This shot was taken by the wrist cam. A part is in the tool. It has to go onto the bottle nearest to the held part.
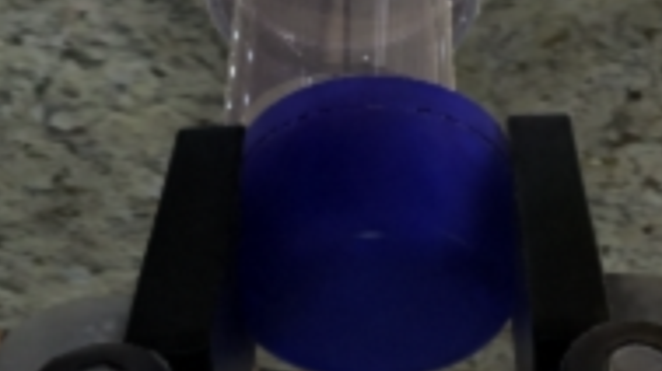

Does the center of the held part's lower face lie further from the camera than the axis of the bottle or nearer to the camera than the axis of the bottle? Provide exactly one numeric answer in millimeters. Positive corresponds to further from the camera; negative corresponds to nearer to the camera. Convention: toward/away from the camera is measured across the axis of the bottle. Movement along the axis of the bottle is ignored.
2.7
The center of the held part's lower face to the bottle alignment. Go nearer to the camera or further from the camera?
nearer
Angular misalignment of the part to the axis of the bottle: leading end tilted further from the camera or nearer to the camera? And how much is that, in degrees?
further, 1 degree
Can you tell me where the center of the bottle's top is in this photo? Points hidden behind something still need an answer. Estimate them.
[339, 138]
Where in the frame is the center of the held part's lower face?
[374, 164]
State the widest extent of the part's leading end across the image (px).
274 px
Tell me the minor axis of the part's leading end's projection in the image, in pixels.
169 px
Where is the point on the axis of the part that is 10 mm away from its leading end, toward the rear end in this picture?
[375, 240]
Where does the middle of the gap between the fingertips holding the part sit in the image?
[376, 190]
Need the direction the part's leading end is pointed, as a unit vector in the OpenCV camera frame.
[-0.04, -0.75, 0.66]
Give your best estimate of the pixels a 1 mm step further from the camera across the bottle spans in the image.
5.7
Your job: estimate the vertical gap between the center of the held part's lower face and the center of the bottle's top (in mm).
1.5 mm
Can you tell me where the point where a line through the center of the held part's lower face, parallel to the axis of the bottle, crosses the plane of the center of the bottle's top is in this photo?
[374, 154]
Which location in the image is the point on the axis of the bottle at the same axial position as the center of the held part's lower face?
[339, 149]
